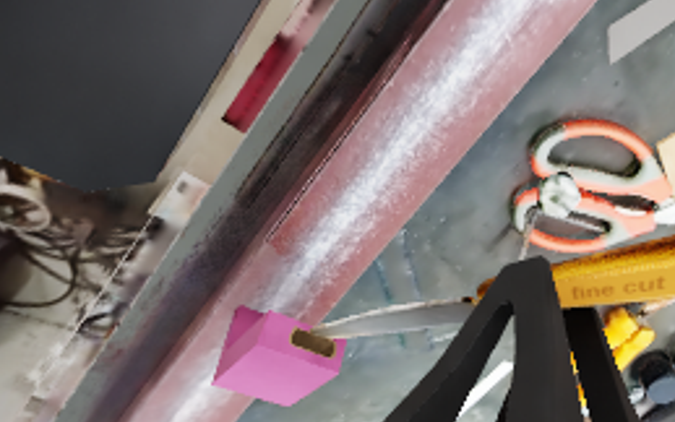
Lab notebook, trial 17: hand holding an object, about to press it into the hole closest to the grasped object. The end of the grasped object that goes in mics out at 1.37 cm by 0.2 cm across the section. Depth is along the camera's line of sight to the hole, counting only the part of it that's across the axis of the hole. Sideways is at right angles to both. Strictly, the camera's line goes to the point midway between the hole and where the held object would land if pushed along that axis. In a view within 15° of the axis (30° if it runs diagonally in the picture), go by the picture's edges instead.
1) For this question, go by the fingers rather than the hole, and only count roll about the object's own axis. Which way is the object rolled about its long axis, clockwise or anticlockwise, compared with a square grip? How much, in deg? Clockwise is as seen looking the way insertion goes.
0.5 deg clockwise
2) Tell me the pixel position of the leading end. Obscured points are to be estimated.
[314, 333]
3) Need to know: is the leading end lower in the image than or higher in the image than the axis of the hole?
higher
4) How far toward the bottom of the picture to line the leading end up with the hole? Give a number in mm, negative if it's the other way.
3.1
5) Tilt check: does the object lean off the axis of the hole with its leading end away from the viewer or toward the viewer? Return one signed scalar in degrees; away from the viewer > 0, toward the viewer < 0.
10.4
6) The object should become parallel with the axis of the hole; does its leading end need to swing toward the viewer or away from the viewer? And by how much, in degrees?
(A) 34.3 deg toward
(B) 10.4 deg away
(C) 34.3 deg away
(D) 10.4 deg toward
D
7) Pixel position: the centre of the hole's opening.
[313, 343]
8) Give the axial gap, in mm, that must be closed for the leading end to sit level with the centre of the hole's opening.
2.6 mm
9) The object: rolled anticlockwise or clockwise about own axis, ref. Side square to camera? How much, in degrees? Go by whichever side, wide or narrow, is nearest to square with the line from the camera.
32.7 deg clockwise
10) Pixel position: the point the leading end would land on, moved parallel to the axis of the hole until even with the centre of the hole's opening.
[311, 335]
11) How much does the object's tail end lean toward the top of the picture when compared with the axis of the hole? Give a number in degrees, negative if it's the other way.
-14.3
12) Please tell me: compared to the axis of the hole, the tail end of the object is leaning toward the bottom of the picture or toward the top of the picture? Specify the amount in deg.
14.3 deg down
